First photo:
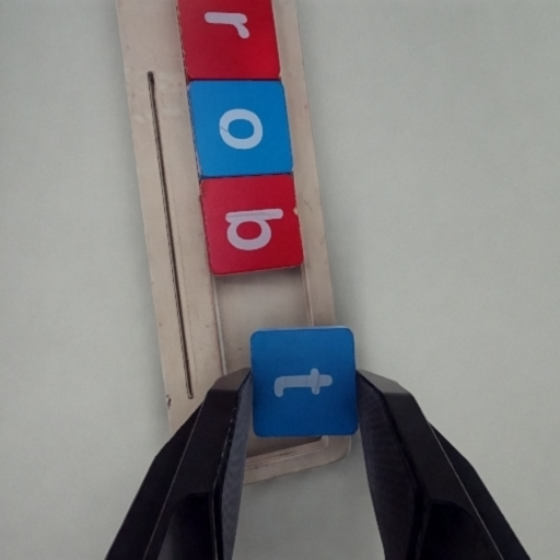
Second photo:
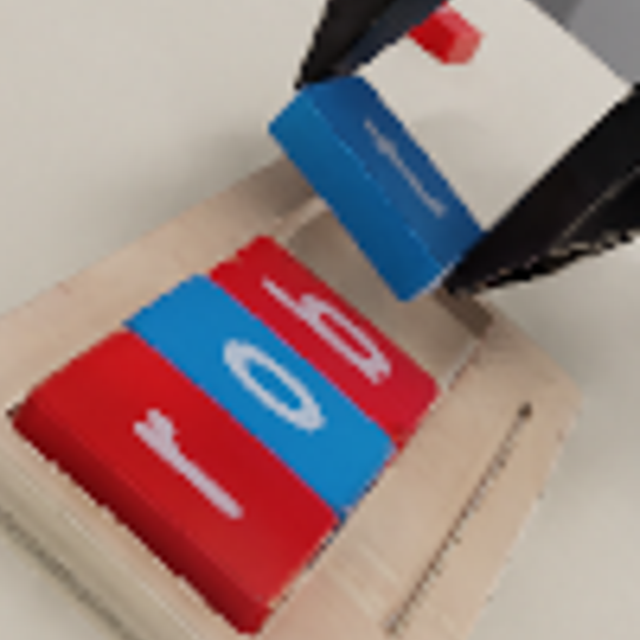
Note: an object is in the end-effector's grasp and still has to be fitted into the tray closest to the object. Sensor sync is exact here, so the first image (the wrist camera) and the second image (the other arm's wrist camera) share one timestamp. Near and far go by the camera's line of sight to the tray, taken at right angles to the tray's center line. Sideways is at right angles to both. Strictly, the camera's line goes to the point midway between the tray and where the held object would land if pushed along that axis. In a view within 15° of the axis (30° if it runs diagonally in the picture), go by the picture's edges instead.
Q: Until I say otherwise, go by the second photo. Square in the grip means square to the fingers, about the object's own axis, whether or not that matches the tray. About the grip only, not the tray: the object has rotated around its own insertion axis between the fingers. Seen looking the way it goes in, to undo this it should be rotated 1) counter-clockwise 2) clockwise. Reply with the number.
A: 2

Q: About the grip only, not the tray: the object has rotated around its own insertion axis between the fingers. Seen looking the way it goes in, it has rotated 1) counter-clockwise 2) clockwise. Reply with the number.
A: 1

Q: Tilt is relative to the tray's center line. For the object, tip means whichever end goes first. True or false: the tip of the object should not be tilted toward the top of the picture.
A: True

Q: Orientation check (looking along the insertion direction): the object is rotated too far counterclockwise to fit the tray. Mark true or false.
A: False

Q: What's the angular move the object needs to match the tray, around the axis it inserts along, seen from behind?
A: 5 degrees counterclockwise

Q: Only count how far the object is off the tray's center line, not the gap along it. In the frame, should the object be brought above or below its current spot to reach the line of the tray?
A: Below

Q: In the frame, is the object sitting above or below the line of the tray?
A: Above
